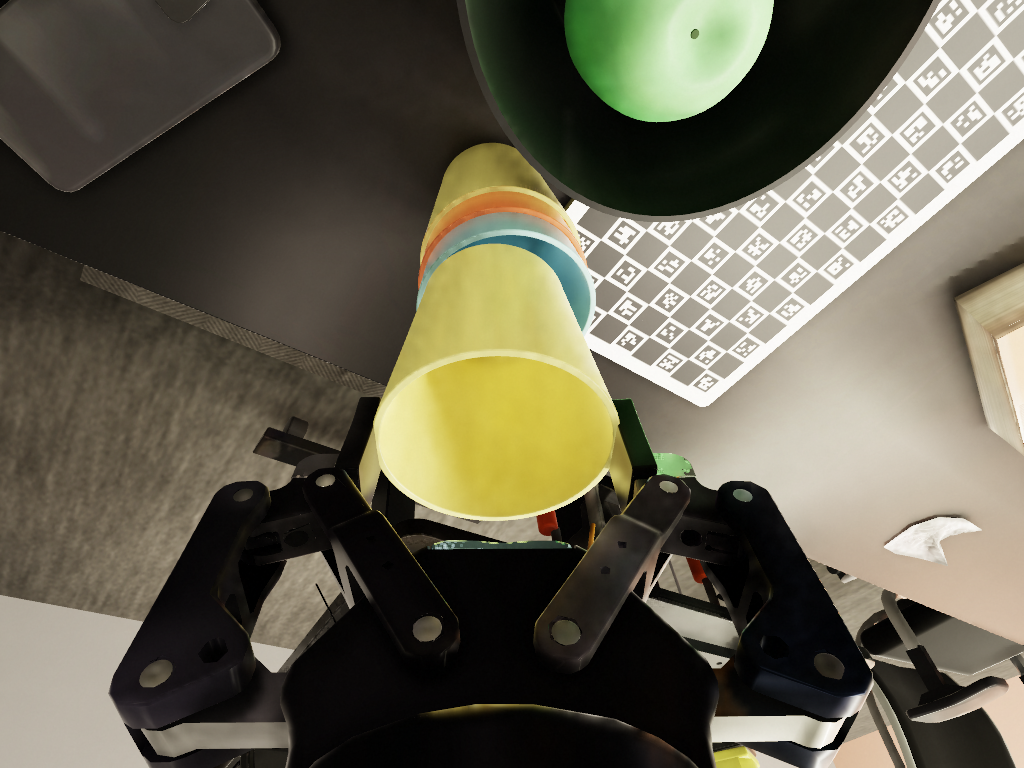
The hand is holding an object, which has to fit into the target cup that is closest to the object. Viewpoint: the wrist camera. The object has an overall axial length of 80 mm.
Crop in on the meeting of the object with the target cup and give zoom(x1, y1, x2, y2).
zoom(230, 70, 690, 530)
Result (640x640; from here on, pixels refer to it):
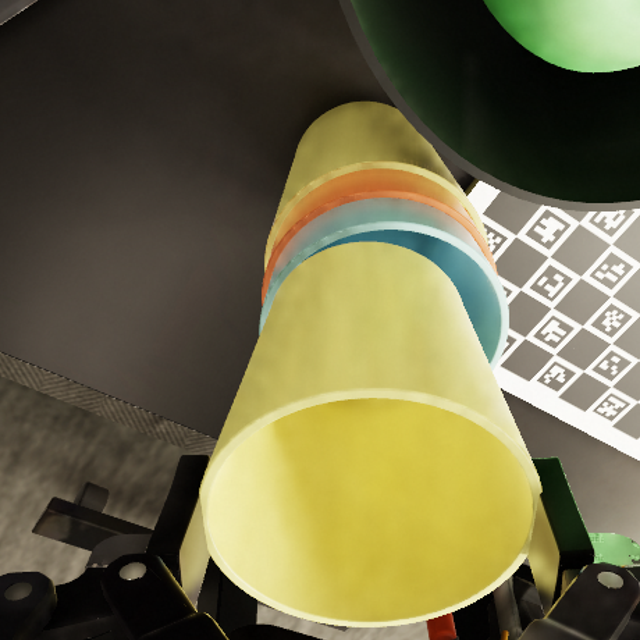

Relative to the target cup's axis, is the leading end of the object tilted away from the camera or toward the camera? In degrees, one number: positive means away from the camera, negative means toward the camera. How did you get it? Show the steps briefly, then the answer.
Leading end at (367, 326)
50 mm back along its center line: (369, 436)
If it were straight, that would be at (380, 438)
The difference has a component of 2.9 px toward the camera
At about 2.91 px/mm, that's 2.9 / 2.91 = 1.0 mm
Its rear end leans asin(1.0 / 50) = 1° that way, so its leading end points away from the camera
Answer: 1

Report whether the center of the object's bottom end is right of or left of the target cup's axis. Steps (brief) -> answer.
Leading end at (367, 326), target cup at (385, 336)
Gap along the axis ≈ 6.6 mm
Pushed straight in, it lands at (366, 313)
Its miss has a component of 16.3 px left
Scale that way ≈ 3.24 px/mm
Offset = 16.3 / 3.24 = 5.0 mm
Answer: Left

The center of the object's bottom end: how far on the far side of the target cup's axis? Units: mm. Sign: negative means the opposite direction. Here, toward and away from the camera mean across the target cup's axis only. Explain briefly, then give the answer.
Leading end at (367, 326), target cup at (385, 336)
Gap along the axis ≈ 6.6 mm
Pushed straight in, it lands at (366, 313)
Its miss has a component of 24.6 px toward the camera
Scale that way ≈ 2.69 px/mm
Offset = 24.6 / 2.69 = 9.1 mm
Answer: -9.1

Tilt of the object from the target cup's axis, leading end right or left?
Right

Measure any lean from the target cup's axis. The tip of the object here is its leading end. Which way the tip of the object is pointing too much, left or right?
It points too much to the right.
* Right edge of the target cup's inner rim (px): (502, 321)
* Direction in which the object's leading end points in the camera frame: [-0.03, -0.66, 0.75]
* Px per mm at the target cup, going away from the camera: 2.6
